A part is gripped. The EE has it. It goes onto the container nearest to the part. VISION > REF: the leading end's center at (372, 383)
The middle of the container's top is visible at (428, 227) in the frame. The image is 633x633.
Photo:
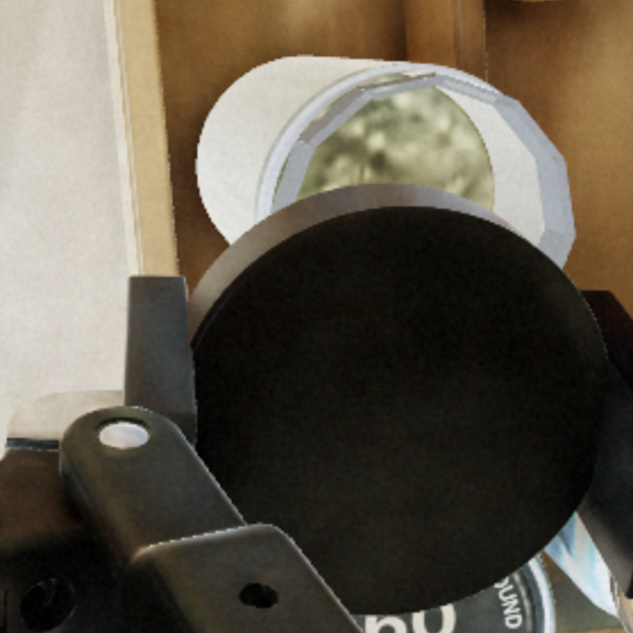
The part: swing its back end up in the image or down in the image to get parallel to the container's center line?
up
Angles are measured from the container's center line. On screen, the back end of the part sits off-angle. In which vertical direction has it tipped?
Down
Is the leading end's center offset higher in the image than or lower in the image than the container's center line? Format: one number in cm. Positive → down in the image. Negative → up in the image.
1.43
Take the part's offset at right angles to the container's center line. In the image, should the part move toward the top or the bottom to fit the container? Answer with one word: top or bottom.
top
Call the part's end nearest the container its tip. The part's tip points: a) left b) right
b
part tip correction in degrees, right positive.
-2
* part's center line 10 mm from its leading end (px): (389, 415)
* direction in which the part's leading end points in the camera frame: [-0.05, -0.29, 0.96]
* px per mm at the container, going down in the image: 6.7
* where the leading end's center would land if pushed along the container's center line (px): (319, 324)
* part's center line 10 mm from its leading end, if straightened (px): (392, 406)
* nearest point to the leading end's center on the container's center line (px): (505, 266)
